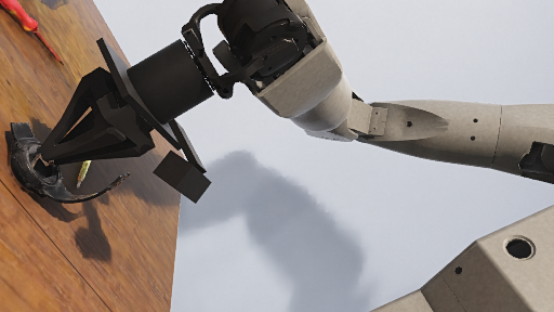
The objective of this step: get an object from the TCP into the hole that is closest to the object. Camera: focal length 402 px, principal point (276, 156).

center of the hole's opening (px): (44, 164)
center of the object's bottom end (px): (45, 155)
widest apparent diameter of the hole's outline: 42 px
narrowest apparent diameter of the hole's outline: 21 px
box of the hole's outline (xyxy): [28, 145, 58, 182]
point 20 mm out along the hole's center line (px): (64, 154)

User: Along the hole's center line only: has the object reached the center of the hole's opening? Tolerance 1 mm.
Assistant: no
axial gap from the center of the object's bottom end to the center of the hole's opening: 3.7 mm
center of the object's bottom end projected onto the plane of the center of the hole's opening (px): (41, 156)

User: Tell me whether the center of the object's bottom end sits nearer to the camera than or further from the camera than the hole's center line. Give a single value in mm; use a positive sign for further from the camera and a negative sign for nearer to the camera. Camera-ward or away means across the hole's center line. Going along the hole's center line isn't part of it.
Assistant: 2.7
